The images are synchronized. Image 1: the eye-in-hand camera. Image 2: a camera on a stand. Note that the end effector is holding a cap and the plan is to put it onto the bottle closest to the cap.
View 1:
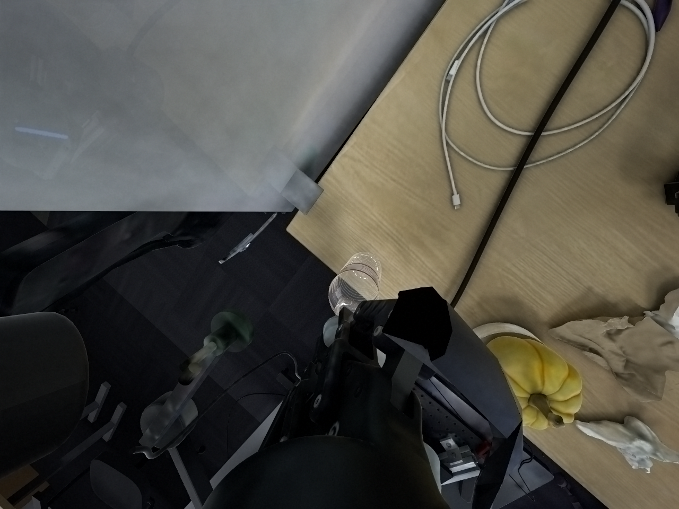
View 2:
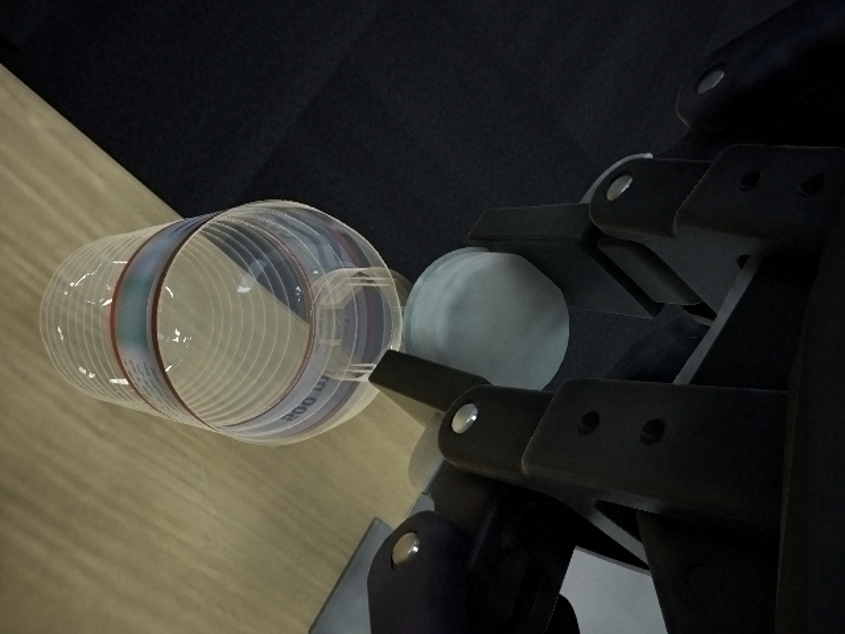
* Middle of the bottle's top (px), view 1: (346, 312)
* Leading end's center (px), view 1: (339, 330)
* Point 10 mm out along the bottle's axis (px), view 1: (344, 317)
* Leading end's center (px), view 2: (474, 325)
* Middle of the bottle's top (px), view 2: (379, 325)
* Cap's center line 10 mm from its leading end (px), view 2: (500, 329)
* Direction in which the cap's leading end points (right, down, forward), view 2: [-0.40, -0.06, 0.91]
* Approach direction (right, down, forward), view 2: [-0.58, -0.01, 0.81]
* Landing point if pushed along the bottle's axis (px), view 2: (377, 323)
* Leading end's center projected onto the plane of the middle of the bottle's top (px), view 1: (346, 313)
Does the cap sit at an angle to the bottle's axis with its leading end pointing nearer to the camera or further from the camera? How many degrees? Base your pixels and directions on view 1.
7° further
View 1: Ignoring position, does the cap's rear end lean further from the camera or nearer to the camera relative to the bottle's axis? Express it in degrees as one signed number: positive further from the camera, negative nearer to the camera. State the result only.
-7
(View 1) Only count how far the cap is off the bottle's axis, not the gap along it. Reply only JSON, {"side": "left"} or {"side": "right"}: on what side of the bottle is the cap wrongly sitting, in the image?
{"side": "right"}
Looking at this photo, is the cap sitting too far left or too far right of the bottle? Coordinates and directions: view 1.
It's sitting too far right.
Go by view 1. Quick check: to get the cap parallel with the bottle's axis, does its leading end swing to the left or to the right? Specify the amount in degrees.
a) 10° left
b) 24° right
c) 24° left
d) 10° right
d
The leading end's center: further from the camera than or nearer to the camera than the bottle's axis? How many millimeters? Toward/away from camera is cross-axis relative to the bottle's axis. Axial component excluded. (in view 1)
0 mm
